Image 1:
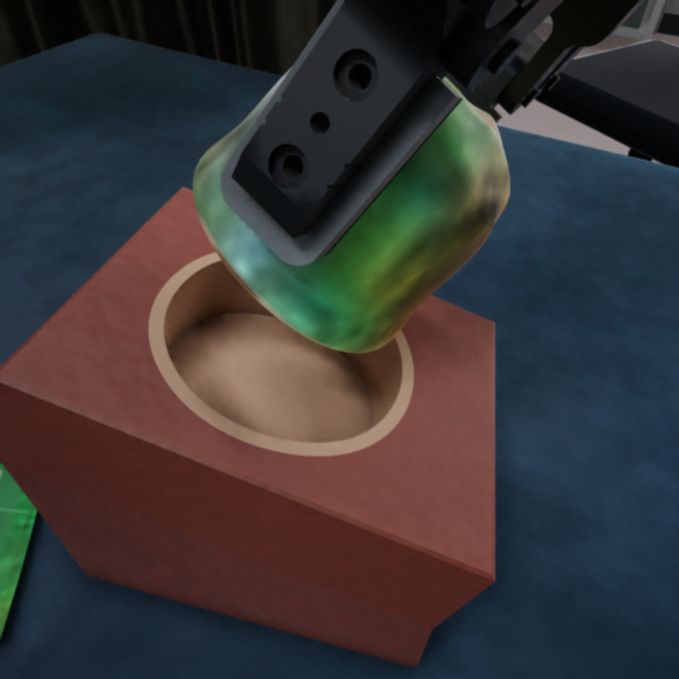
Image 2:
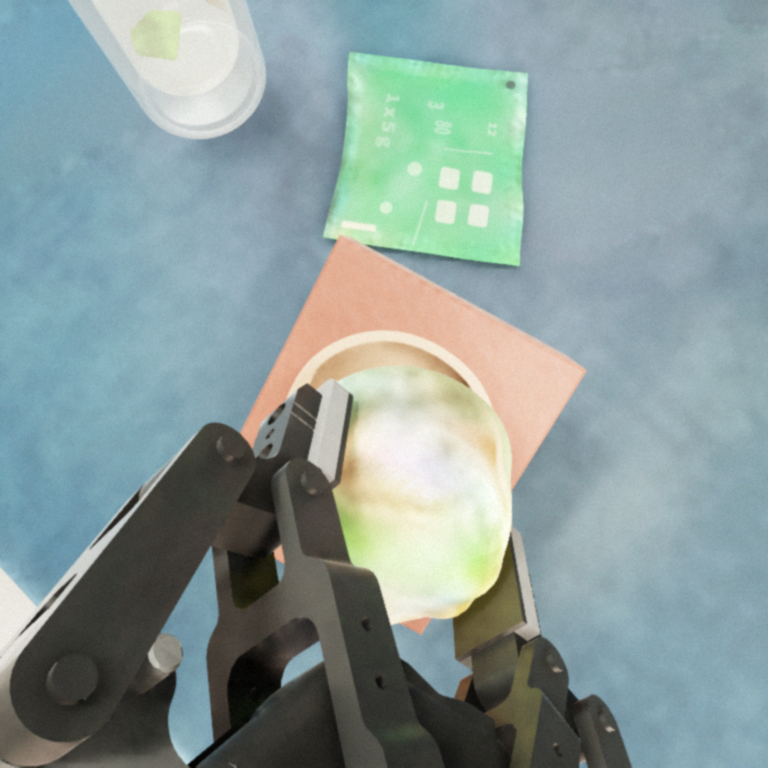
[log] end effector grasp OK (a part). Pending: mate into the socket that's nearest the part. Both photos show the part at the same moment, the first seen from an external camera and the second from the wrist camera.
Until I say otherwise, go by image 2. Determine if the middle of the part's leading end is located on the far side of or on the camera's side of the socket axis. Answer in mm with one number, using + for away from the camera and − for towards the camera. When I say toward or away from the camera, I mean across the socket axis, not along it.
-4.4

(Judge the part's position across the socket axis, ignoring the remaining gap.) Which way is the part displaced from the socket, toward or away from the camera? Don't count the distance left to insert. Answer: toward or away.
toward
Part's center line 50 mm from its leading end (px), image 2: (389, 583)

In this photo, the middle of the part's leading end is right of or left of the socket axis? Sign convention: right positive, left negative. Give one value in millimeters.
5.7

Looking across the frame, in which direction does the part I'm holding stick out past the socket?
To the right.
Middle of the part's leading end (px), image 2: (404, 445)
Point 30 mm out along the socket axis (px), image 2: (381, 465)
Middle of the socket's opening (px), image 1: (290, 336)
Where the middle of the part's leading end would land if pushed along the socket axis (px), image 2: (406, 425)
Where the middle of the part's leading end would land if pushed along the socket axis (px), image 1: (273, 319)

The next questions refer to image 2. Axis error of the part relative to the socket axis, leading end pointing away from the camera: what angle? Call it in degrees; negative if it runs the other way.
-23
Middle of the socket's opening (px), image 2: (387, 435)
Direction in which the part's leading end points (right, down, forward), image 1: [-0.67, 0.58, 0.46]
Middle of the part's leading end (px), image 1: (297, 254)
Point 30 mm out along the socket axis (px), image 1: (327, 246)
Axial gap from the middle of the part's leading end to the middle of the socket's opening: 22.2 mm

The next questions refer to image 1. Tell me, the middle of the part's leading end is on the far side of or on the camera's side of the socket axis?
Far side

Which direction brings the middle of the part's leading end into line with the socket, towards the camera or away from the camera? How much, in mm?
Towards, 4.1 mm
